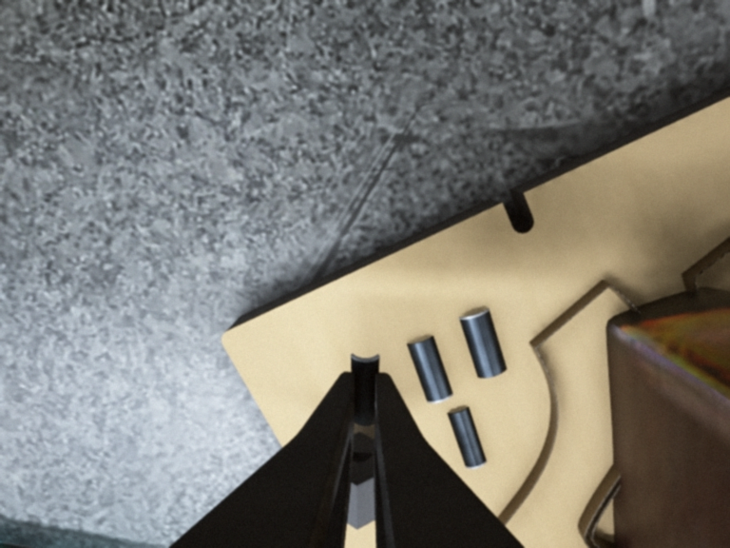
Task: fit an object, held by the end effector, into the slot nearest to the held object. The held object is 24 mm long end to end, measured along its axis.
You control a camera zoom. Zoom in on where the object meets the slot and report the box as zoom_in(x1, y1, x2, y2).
zoom_in(270, 330, 430, 490)
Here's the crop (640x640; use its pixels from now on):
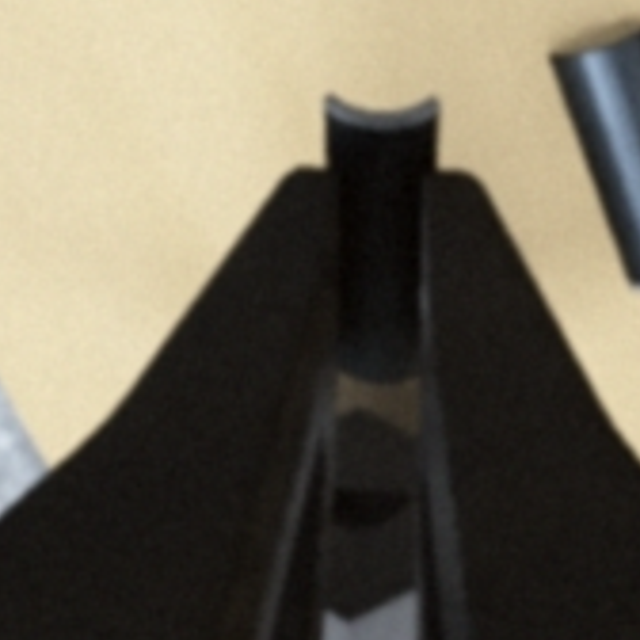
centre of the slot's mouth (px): [353, 509]
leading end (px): [380, 371]
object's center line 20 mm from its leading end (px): [381, 155]
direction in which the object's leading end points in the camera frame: [0.00, 0.82, 0.57]
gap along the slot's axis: 8.3 mm
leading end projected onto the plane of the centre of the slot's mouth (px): [380, 450]
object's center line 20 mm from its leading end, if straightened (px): [382, 153]

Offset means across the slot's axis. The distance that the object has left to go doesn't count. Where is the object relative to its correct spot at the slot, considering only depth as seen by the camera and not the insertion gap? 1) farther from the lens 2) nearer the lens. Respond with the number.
1

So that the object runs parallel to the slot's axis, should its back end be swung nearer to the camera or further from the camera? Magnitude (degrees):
further, 1°
